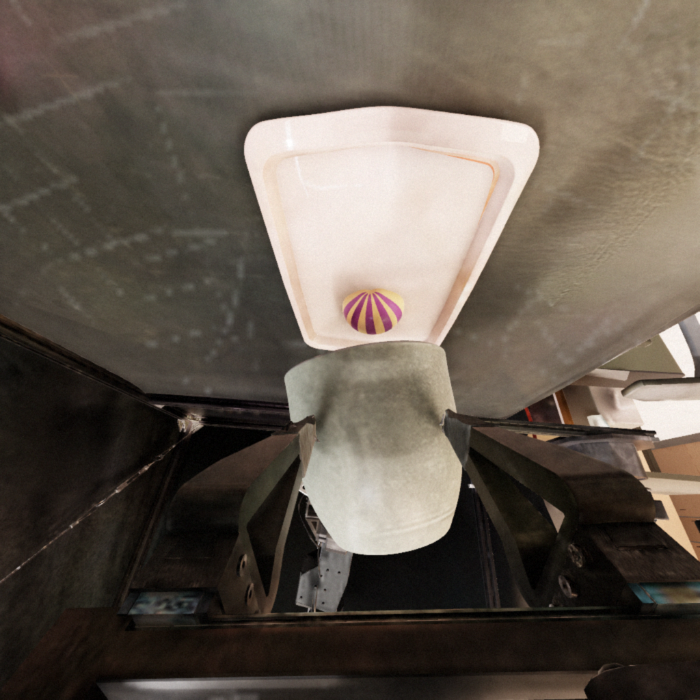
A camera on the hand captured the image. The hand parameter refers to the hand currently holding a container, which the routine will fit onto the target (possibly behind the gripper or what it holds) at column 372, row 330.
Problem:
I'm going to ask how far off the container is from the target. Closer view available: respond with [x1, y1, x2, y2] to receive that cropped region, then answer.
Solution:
[220, 180, 510, 470]
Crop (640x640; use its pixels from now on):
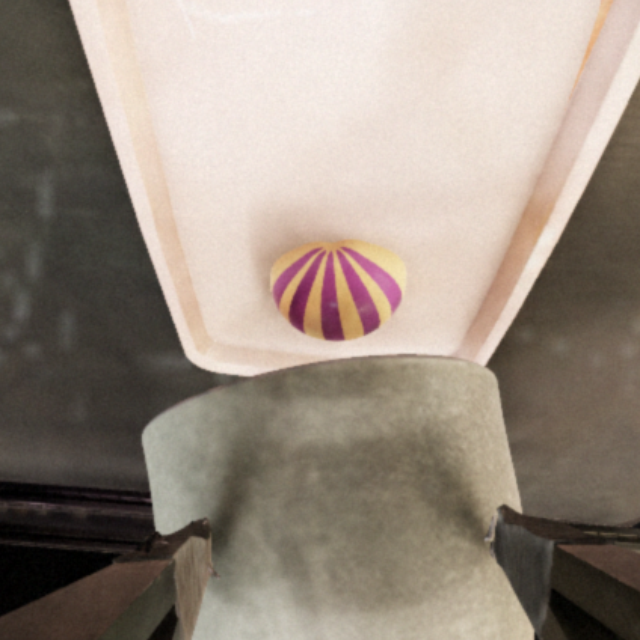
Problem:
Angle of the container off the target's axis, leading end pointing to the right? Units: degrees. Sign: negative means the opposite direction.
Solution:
-13
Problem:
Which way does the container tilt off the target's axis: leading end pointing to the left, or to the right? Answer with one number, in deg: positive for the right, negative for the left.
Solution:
-13
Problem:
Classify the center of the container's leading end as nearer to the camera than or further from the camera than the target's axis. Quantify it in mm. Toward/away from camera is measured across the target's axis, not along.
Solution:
2.3 mm nearer
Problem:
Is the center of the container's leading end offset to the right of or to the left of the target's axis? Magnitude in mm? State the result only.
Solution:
3.9 mm left
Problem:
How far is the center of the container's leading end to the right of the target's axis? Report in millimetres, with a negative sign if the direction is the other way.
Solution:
-3.9
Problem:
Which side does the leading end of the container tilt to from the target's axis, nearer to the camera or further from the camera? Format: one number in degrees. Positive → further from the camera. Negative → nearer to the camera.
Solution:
-12
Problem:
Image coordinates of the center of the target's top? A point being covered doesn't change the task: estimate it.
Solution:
[335, 332]
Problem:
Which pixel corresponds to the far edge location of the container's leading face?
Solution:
[313, 450]
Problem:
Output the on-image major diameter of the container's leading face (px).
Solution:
354
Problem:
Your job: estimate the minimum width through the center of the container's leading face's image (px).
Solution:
90
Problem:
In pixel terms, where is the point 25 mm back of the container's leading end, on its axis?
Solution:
[331, 485]
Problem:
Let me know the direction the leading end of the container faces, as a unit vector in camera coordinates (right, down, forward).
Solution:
[-0.14, -0.94, 0.32]
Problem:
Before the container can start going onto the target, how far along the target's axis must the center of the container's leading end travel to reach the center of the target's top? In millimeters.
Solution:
38.7 mm
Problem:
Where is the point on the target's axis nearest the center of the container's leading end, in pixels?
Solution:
[330, 419]
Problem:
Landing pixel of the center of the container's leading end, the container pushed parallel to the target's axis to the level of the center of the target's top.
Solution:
[325, 328]
